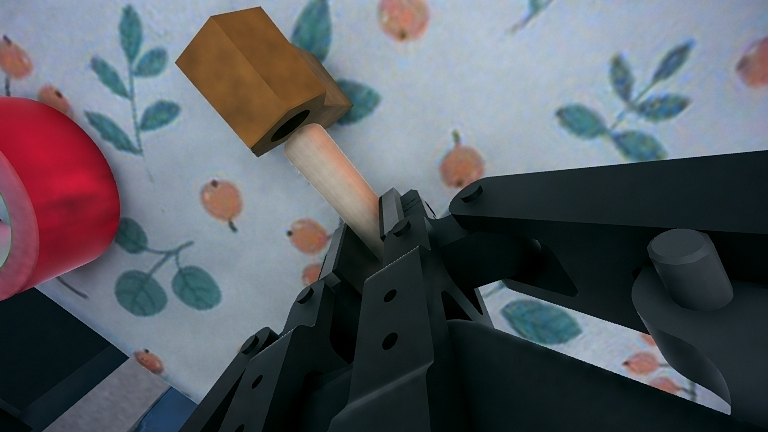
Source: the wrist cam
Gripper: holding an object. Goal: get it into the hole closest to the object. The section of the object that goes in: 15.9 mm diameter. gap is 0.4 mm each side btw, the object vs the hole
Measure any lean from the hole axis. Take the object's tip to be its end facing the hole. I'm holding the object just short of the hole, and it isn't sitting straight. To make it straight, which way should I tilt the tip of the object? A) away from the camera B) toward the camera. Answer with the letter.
A
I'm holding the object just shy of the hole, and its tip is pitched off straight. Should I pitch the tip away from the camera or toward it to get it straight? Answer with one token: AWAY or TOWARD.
AWAY
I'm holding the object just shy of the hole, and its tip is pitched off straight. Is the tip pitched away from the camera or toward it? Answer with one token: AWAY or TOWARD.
TOWARD
